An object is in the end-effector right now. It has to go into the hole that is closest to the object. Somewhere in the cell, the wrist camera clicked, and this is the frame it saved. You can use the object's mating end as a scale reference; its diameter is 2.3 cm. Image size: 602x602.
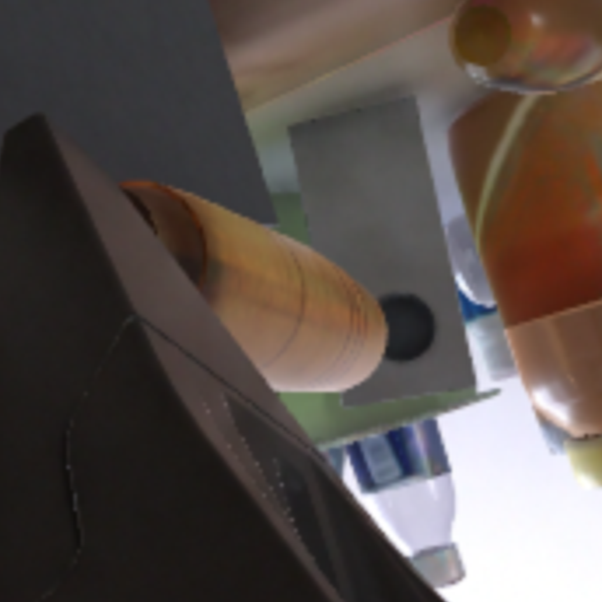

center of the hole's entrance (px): (398, 326)
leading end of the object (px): (328, 333)
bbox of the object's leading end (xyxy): [272, 276, 387, 392]
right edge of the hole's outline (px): (436, 326)
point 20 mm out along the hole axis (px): (395, 324)
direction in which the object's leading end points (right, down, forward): [0.47, 0.18, 0.87]
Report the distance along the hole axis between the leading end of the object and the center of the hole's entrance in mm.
Unclear when looking along the axis: roughly 184 to 227 mm. A side view would settle it.
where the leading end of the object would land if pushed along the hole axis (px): (392, 348)
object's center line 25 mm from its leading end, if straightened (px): (311, 329)
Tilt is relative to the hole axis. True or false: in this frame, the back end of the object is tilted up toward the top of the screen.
True
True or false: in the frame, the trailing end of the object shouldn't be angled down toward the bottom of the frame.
False
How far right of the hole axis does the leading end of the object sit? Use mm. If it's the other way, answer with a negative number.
-2.2
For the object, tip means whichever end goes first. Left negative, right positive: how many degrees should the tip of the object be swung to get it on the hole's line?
-9.7°
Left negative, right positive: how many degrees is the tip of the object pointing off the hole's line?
9.7°
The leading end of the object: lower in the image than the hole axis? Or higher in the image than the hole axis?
lower
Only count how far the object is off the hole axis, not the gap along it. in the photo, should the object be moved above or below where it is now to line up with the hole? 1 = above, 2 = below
1
